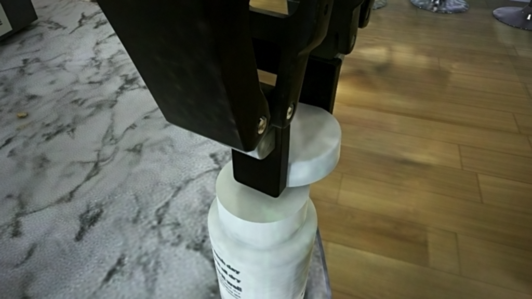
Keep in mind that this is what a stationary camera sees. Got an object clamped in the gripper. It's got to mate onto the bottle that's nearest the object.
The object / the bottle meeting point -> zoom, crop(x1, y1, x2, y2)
crop(180, 59, 420, 299)
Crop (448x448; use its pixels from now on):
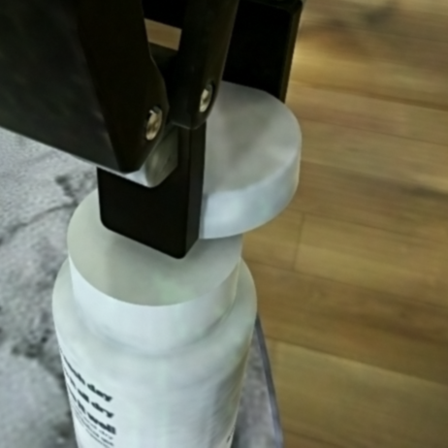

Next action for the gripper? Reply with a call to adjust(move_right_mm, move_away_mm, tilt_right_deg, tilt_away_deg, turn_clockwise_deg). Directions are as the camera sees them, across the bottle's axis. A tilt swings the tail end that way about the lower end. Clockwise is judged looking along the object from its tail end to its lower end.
adjust(-10.7, -18.4, 4, -2, 0)

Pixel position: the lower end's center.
[202, 171]

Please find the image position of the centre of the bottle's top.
[155, 231]

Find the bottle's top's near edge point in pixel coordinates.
[149, 306]

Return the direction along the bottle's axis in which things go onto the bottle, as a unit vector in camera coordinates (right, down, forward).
[-0.01, 0.73, 0.68]

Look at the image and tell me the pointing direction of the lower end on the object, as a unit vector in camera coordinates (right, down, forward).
[0.06, 0.76, 0.64]

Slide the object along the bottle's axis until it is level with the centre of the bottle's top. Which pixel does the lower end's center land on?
[202, 179]
